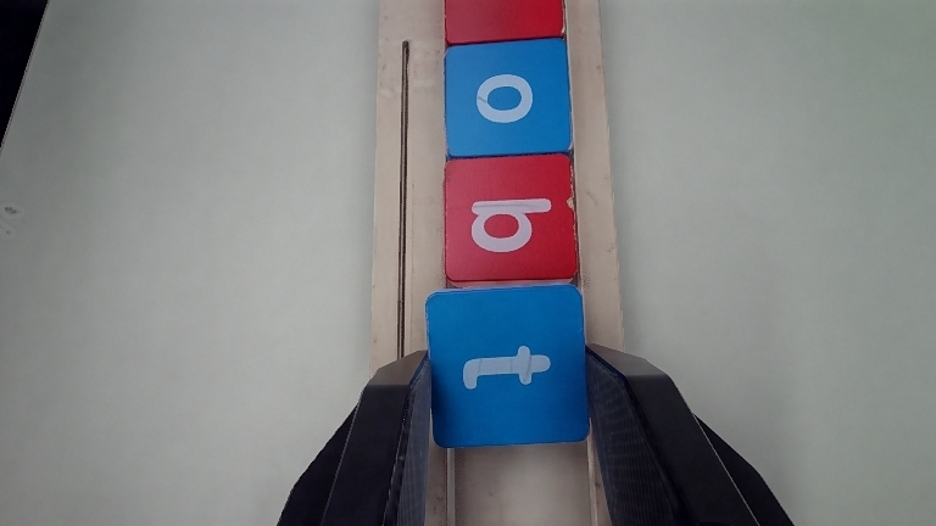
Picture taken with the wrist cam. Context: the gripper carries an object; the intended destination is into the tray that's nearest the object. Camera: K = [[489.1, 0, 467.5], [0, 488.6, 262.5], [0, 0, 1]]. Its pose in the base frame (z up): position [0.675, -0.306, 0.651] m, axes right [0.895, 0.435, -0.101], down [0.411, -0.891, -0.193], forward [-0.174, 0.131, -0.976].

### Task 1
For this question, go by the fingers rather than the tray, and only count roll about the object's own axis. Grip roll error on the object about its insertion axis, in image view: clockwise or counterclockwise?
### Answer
counterclockwise

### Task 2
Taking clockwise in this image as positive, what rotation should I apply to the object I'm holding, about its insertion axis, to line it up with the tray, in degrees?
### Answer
+2°

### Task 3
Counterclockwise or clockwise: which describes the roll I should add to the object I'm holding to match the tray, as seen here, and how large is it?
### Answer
Clockwise, 2°.

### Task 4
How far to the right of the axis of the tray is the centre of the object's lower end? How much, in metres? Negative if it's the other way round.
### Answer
-0.0023

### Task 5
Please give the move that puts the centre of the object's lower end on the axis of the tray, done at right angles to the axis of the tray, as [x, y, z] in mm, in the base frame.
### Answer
[8.4, -11.9, 0.0]

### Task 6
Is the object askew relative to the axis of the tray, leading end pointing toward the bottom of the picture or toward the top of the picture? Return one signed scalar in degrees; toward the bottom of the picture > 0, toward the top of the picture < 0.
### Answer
-12

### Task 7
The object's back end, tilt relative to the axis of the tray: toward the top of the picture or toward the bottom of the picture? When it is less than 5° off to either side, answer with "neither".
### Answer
down

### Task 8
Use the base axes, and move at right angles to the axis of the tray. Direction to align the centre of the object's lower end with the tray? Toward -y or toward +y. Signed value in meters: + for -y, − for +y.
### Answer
0.0119

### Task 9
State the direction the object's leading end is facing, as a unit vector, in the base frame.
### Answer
[-0.15, 0.16, -0.98]

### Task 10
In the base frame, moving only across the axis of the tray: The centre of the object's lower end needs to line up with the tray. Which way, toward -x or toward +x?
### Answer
+x

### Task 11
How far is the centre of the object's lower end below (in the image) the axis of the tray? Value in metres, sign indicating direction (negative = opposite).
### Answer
-0.0144

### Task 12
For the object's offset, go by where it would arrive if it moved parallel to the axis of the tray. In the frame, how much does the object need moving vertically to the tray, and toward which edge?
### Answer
14.4 mm, toward the bottom edge

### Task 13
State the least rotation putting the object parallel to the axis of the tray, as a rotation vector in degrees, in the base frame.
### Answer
[-9, -9, 0]

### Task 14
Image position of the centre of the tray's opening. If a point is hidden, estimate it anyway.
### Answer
(517, 419)

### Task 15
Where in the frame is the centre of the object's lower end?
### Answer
(505, 357)

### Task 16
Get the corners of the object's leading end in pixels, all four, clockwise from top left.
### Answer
(428, 289), (573, 281), (581, 426), (437, 432)

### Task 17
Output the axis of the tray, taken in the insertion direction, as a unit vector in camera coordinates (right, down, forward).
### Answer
[0.10, 0.19, 0.98]

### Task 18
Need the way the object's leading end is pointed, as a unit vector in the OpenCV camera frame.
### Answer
[0.03, -0.02, 1.00]

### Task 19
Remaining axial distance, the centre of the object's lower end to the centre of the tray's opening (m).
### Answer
Unclear from nearly end-on: about 0.0050 to 0.0190 m. A look from the side would help.

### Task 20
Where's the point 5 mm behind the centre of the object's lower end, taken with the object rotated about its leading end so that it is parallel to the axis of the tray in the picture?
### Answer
(504, 357)

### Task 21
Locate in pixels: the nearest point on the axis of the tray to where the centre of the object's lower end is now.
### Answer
(516, 425)

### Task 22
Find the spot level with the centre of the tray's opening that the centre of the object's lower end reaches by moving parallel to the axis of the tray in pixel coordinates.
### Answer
(506, 357)
